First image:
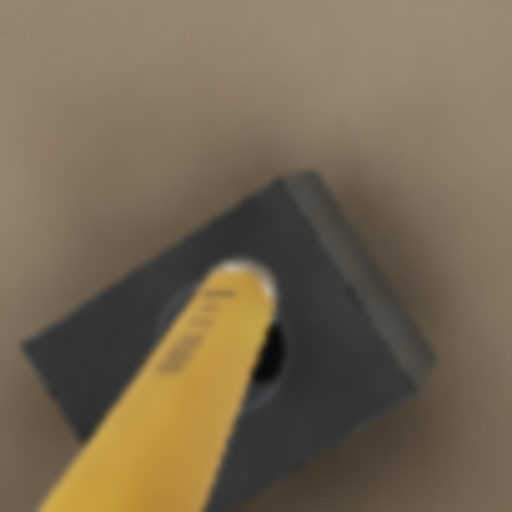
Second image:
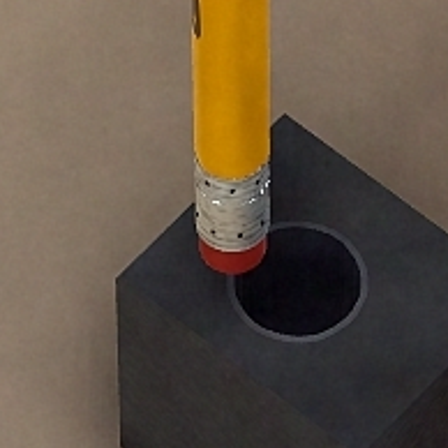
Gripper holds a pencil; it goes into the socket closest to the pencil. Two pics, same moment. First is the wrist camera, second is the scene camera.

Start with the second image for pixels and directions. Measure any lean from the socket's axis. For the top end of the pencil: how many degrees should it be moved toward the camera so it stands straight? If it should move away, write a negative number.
+5.0°
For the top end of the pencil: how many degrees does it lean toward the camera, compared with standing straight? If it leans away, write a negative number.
-5.0°
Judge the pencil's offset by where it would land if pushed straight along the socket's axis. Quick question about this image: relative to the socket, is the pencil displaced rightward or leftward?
It's displaced leftward.
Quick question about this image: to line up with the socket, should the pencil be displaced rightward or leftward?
It should be displaced rightward.
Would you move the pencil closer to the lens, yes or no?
Yes
